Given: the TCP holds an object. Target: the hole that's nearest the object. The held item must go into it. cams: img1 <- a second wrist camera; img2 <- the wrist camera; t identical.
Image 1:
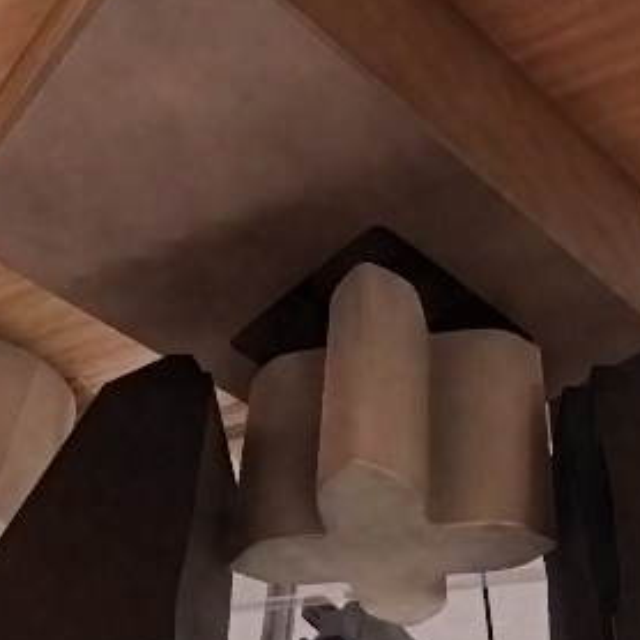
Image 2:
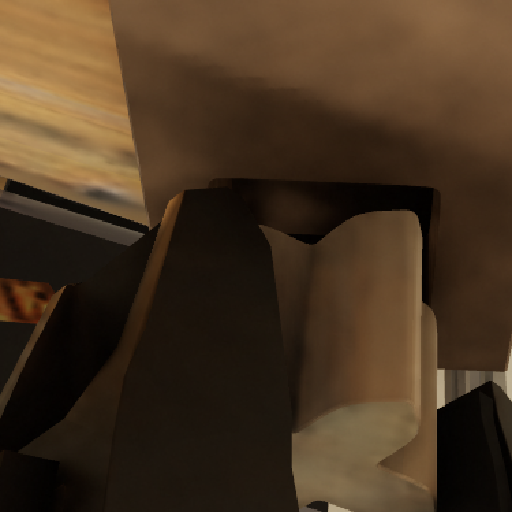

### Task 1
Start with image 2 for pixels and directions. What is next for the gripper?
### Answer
Twist the object 9° clockwise, as seen from its rear end. Move the object 2.1 mm towards the camera. Then guide it straight in.
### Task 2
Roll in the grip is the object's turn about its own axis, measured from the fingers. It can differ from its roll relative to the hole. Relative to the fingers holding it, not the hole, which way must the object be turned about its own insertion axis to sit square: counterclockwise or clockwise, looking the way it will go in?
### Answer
Counterclockwise
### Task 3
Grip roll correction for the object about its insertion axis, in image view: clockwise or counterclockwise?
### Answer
counterclockwise
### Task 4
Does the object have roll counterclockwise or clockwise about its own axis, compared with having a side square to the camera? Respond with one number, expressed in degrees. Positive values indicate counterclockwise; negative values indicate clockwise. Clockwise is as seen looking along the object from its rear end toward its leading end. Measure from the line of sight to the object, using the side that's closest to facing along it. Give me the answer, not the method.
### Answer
13
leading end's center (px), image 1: (390, 366)
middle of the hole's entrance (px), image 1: (379, 343)
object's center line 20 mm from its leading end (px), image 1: (387, 518)
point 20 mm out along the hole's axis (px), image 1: (370, 489)
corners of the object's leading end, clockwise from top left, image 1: (363, 255), (546, 347), (412, 453), (246, 384)
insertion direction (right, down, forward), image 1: [0.07, -0.80, 0.60]
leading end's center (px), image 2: (322, 282)
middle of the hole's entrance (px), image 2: (324, 256)
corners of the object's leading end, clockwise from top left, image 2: (193, 221), (417, 206), (439, 337), (241, 346)
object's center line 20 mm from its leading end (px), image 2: (309, 430)
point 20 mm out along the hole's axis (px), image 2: (312, 399)
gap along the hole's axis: 2.2 mm
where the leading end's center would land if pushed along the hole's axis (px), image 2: (323, 268)
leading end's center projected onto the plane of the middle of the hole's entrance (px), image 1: (391, 352)
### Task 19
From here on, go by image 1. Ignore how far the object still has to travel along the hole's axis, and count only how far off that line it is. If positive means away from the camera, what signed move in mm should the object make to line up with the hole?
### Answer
-1.5 mm
